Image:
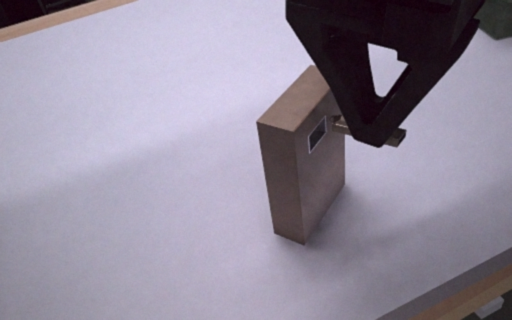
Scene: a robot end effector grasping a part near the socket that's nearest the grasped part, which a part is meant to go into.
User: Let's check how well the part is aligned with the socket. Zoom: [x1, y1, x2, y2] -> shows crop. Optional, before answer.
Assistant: [280, 20, 430, 170]
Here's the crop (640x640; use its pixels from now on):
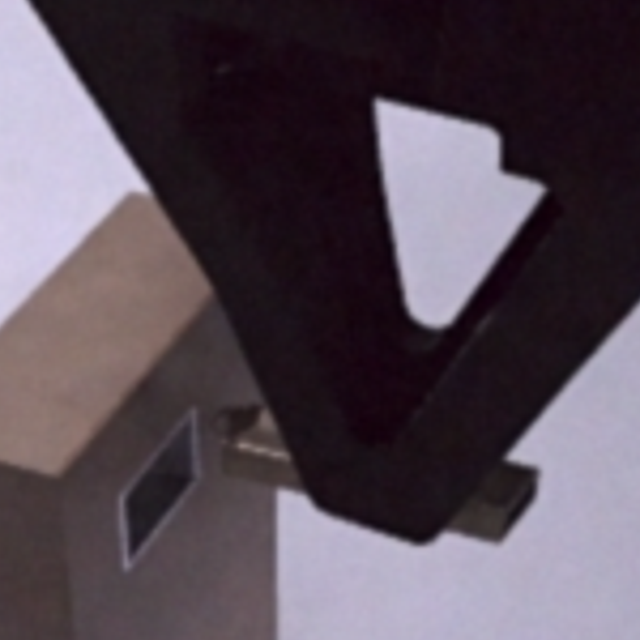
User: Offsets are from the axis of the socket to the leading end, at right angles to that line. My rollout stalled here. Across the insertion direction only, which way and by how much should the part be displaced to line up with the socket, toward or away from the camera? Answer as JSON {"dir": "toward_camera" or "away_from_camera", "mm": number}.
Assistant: {"dir": "toward_camera", "mm": 4}
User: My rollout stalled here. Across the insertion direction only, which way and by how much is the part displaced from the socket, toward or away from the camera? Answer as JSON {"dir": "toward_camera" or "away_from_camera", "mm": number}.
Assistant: {"dir": "away_from_camera", "mm": 4}
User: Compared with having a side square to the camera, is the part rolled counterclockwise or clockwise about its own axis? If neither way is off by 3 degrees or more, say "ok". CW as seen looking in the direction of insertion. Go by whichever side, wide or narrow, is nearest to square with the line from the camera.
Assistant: Counterclockwise
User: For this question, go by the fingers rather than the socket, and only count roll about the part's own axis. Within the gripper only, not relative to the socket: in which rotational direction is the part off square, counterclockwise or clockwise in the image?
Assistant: Clockwise
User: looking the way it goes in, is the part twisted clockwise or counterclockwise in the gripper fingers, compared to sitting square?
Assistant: clockwise
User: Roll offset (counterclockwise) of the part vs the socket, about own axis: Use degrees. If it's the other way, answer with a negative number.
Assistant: -10
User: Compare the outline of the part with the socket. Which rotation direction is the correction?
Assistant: Counterclockwise
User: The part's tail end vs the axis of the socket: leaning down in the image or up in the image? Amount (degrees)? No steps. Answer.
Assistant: 0 degrees
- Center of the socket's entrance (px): x=160, y=488
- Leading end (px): x=213, y=430
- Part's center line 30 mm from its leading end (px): x=455, y=490
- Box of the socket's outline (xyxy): [123, 412, 195, 565]
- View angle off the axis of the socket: 68 degrees
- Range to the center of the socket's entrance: 24.1 cm
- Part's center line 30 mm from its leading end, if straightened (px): x=456, y=492
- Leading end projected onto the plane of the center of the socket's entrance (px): x=190, y=424
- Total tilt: 1 degree
